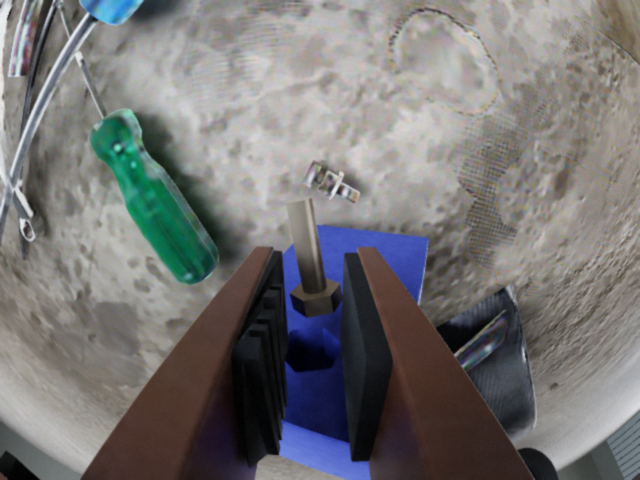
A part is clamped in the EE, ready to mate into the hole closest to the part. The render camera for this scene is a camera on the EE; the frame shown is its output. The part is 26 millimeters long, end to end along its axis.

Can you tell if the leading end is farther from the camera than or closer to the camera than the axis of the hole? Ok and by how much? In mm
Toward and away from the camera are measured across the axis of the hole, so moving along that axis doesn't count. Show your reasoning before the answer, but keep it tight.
Leading end at (318, 304), hole at (309, 348)
Gap along the axis ≈ 15.7 mm
Pushed straight in, it lands at (322, 345)
Its miss has a component of 1.0 px farther from the camera
Scale that way ≈ 2.67 px/mm
Offset = 1.0 / 2.67 = 0.4 mm
=> 0.4 mm farther

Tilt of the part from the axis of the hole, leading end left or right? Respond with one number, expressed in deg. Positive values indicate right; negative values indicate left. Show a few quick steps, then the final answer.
Leading end at (318, 304)
20 mm back along its center line: (303, 226)
If it were straight, that would be at (310, 232)
The difference has a component of 5.7 px left
At about 4.64 px/mm, that's 5.7 / 4.64 = 1.2 mm
Its back end leans asin(1.2 / 20) = 3° that way, so its leading end points right
=> 3

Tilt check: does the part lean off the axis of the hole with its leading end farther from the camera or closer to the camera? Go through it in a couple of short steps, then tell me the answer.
If it were straight, the part would be seen about 49° from end-on
It's seen about 62° from end-on
Its back end leans 62 - 49 = 13° farther from the camera, so its leading end points closer to the camera
=> closer

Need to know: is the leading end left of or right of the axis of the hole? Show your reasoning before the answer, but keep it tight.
Leading end at (318, 304), hole at (309, 348)
Gap along the axis ≈ 15.7 mm
Pushed straight in, it lands at (322, 345)
Its miss has a component of 13.1 px right
Scale that way ≈ 3.57 px/mm
Offset = 13.1 / 3.57 = 3.7 mm
=> right

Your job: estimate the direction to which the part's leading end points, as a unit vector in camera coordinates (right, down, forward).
[0.16, 0.95, 0.27]

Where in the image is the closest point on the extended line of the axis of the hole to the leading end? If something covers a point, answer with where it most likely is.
(303, 307)
